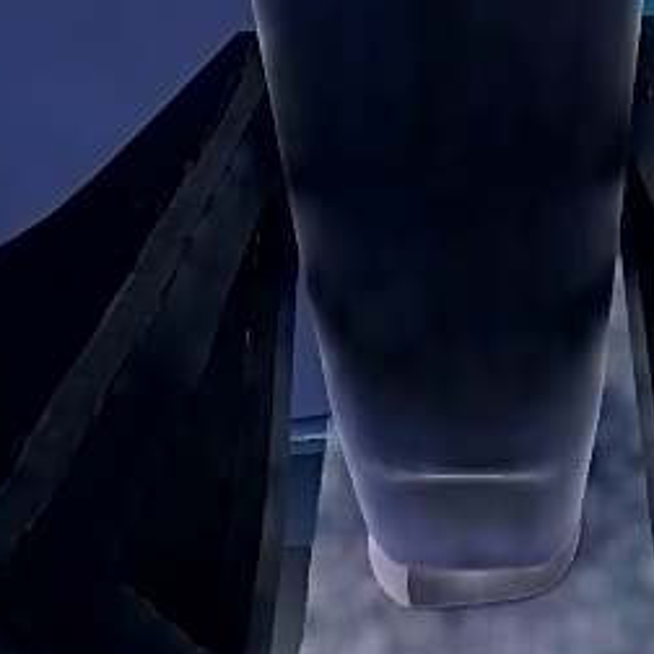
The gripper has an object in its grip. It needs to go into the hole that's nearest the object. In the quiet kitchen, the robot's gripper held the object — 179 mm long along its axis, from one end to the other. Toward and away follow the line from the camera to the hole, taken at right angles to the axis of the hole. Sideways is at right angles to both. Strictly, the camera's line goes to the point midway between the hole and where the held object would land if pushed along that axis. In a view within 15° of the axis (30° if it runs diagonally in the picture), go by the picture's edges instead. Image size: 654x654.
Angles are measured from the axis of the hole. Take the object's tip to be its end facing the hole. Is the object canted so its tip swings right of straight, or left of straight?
Left
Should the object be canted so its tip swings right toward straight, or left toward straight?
Right
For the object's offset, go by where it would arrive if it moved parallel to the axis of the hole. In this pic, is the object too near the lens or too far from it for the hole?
Too far
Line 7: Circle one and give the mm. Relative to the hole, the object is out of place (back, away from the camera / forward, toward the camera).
Back, away from the camera, 2.0 mm
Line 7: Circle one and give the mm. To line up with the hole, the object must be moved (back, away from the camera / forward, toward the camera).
Forward, toward the camera, 2.0 mm
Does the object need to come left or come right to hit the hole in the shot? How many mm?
Left, 2.9 mm
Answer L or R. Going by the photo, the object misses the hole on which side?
R
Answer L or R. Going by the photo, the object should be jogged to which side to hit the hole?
L
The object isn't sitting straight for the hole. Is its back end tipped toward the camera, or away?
Toward
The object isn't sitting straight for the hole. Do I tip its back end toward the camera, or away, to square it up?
Away
